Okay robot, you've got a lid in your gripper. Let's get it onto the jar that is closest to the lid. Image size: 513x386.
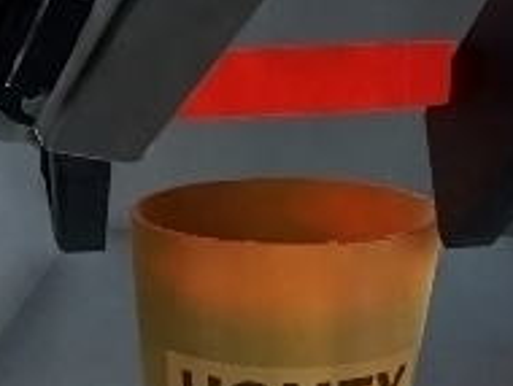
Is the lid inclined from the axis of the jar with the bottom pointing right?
Yes
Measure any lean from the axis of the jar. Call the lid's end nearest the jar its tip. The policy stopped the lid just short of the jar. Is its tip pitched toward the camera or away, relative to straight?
Its tip is pitched toward the camera.
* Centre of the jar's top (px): (283, 207)
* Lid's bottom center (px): (260, 109)
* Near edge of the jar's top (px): (282, 245)
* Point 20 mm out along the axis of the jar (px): (290, 64)
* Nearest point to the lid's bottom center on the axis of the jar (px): (288, 103)
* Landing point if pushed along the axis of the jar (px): (256, 215)
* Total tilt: 6.5°
